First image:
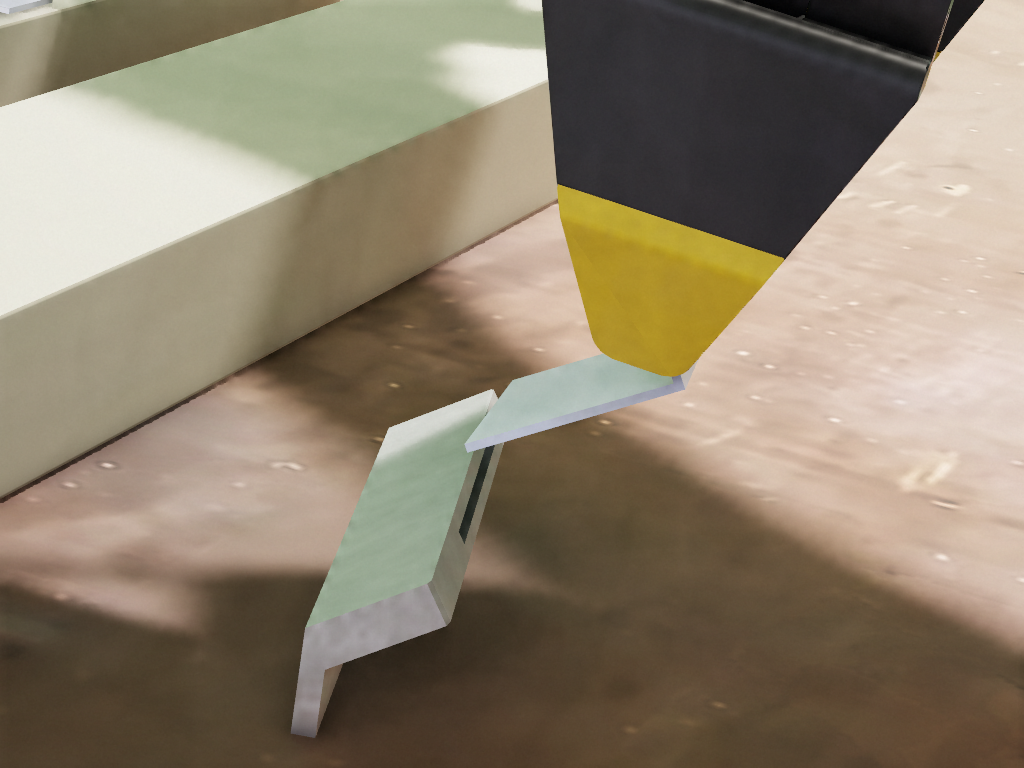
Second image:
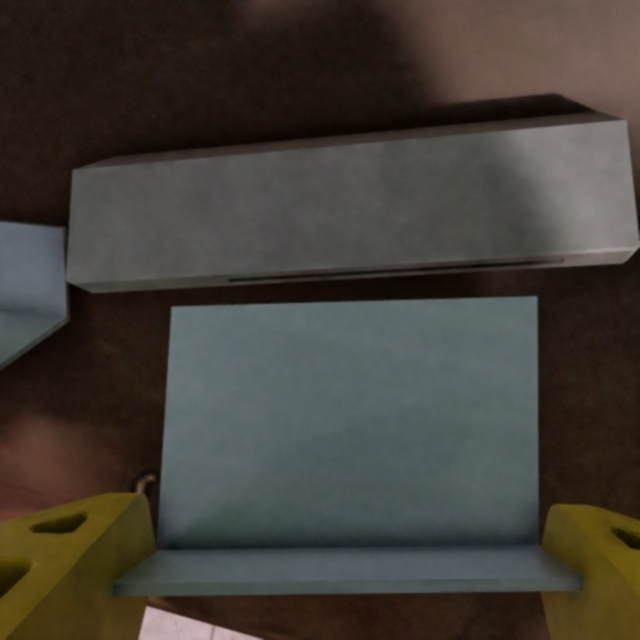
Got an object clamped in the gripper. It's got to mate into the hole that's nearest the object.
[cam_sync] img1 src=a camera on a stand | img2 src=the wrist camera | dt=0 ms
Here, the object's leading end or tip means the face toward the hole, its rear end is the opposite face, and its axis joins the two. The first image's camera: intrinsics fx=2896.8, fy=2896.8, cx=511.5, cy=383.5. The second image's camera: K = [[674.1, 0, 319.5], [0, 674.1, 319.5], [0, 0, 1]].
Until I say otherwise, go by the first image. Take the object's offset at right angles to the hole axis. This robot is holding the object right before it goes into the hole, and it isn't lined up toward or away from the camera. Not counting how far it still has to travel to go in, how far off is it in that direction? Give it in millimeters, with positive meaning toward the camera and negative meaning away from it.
+7.8 mm
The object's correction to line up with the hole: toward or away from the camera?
Away
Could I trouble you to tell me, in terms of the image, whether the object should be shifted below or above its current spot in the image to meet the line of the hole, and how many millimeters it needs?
Below, 9.8 mm
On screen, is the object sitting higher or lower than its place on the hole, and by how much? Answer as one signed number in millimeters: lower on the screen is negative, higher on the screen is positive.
+9.8 mm
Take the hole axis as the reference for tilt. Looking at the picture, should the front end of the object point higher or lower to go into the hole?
lower
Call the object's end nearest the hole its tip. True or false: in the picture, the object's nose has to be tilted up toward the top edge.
False
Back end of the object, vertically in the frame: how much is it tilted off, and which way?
4°, down
